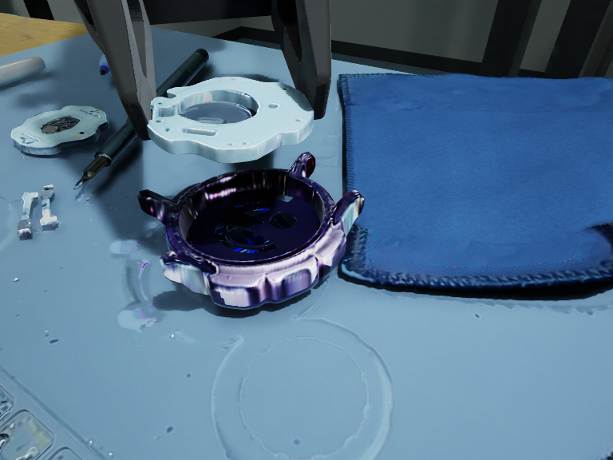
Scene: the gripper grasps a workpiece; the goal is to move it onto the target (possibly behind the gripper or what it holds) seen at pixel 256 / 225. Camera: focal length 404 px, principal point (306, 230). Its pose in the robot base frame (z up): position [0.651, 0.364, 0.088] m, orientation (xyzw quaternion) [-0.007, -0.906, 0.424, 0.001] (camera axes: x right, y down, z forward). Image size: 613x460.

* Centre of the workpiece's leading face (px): (232, 120)
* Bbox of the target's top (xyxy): [189, 189, 320, 271]
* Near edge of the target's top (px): (262, 271)
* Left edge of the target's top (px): (189, 233)
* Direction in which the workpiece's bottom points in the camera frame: [-0.03, 0.75, 0.66]
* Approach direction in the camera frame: [0.01, 0.77, 0.64]
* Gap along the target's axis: 33 mm
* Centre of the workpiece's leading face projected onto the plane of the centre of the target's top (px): (246, 223)
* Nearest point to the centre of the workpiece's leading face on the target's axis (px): (244, 121)

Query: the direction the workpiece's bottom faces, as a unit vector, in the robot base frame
[0.03, -0.03, -1.00]

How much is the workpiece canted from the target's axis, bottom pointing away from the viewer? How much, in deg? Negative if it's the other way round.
2

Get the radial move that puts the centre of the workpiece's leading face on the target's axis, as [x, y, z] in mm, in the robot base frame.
[-3.0, 0.9, 0.0]

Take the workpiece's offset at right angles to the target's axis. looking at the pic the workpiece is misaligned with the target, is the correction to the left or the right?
to the right

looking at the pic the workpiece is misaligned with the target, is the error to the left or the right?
to the left

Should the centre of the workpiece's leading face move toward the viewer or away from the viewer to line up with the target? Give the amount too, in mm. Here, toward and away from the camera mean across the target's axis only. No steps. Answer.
1 mm toward

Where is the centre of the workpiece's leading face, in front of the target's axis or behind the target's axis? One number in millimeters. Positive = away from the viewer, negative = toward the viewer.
1

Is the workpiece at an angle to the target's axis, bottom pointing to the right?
No
